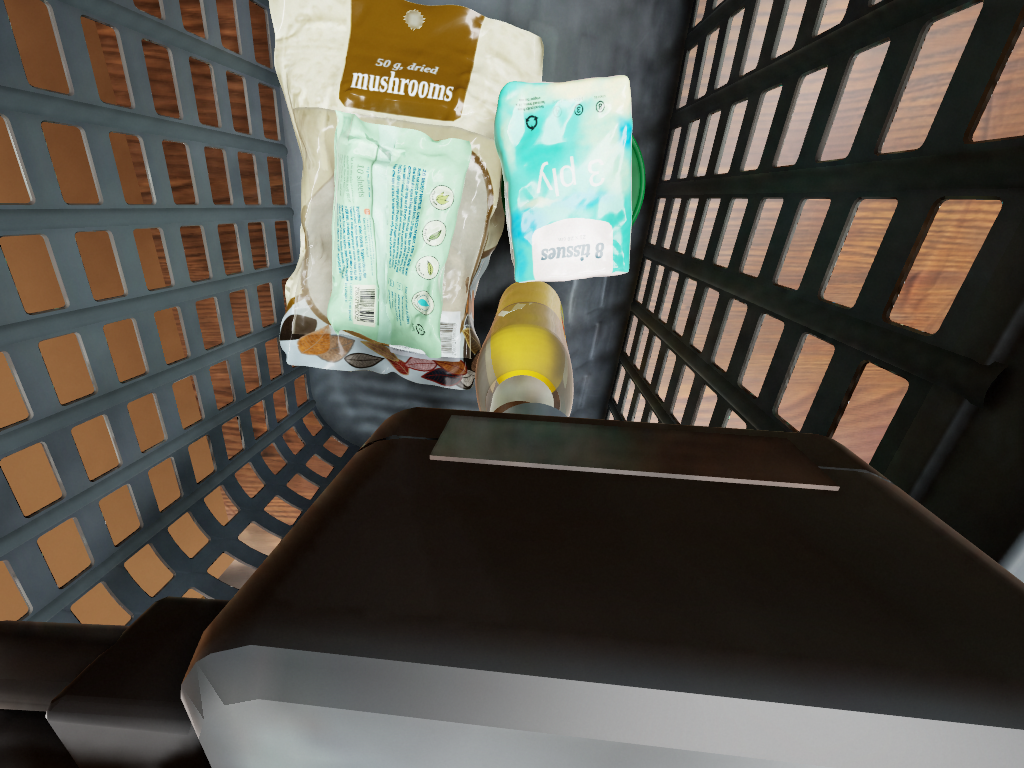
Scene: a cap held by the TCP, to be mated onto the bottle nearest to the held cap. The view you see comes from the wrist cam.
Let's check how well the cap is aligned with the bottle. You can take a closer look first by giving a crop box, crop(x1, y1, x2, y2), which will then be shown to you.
crop(440, 340, 610, 510)
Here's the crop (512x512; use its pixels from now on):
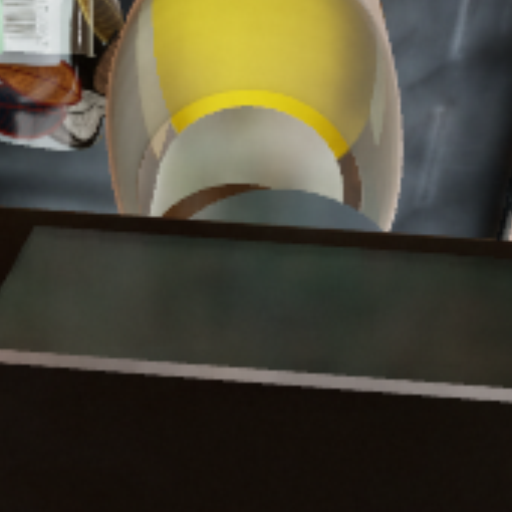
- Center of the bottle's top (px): [240, 278]
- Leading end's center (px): [279, 309]
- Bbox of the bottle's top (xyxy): [138, 185, 343, 365]
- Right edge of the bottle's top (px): [344, 286]
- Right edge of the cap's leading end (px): [415, 319]
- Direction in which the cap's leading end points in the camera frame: [0.06, -0.40, 0.91]
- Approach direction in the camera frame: [0.07, -0.40, 0.92]
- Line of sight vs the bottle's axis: 30 deg
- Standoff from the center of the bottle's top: 10.9 mm
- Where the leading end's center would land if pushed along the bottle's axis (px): [281, 264]

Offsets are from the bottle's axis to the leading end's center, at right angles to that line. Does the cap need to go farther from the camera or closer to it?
Farther from the camera, by 2.5 mm.

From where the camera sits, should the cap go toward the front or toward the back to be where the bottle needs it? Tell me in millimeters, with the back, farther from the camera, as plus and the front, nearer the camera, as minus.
+2.5 mm
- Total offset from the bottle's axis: 5.7 mm
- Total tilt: 1 deg
